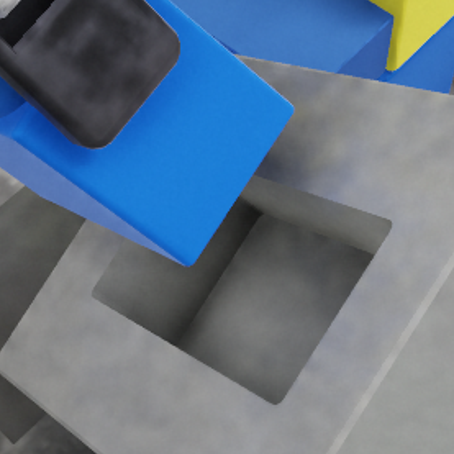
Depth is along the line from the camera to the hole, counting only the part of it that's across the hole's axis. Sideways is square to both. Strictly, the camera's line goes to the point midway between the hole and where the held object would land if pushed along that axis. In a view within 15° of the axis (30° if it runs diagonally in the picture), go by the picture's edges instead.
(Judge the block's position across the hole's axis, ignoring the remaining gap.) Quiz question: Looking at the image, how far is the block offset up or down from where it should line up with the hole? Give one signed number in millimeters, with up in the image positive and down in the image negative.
+7.6 mm
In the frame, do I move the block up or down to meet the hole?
down
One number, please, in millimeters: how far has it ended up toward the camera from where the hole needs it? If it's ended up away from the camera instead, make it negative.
-25.9 mm
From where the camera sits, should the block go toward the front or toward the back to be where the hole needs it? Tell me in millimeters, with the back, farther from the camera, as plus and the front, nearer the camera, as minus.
-25.9 mm
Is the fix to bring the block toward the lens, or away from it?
Toward the lens, 25.9 mm.
